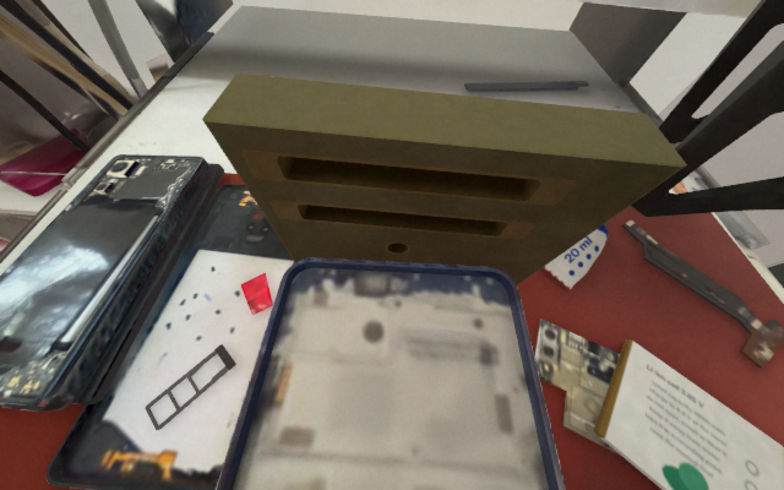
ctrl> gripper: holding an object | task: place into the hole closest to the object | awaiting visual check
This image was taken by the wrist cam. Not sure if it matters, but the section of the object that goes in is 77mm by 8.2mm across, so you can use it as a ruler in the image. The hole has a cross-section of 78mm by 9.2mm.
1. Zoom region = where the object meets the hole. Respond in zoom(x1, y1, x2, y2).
zoom(210, 50, 650, 490)
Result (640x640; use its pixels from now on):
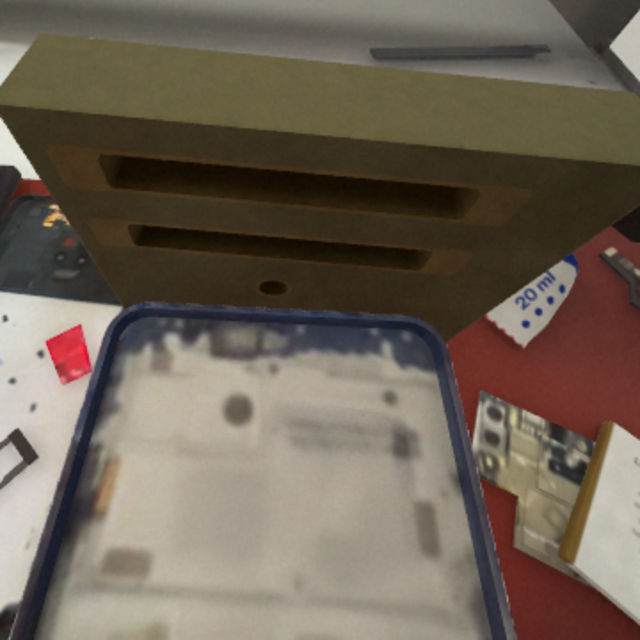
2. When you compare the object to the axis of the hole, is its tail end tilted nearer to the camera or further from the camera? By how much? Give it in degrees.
1 deg nearer
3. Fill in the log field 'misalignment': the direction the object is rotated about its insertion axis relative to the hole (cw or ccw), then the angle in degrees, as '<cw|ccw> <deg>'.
ccw 3
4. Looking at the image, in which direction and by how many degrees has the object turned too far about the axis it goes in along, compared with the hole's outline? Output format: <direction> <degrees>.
counterclockwise 3
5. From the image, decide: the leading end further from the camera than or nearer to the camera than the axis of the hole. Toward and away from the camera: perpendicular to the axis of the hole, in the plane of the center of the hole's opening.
further
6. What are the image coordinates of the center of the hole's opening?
(279, 248)
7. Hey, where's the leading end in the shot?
(276, 313)
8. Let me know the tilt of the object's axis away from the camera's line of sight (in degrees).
63
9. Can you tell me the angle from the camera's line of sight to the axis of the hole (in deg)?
54
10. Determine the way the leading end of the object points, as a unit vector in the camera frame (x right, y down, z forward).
[0.05, -0.85, 0.53]
